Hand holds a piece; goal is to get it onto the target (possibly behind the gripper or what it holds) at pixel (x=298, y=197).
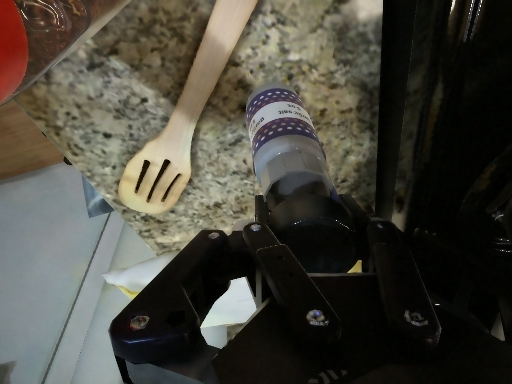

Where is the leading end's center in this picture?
x=306, y=226
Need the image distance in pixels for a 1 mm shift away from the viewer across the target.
1.3
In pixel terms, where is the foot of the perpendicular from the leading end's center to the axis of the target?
x=303, y=215
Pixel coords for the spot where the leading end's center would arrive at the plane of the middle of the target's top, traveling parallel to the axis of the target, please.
x=301, y=208
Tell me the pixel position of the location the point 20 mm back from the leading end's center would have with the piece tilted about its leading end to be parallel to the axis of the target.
x=315, y=258
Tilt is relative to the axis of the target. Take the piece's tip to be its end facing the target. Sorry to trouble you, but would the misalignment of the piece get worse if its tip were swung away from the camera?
Yes
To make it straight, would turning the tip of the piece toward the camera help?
Yes
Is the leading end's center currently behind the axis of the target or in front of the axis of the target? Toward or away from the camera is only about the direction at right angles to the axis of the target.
Behind
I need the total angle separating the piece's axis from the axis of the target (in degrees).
11°
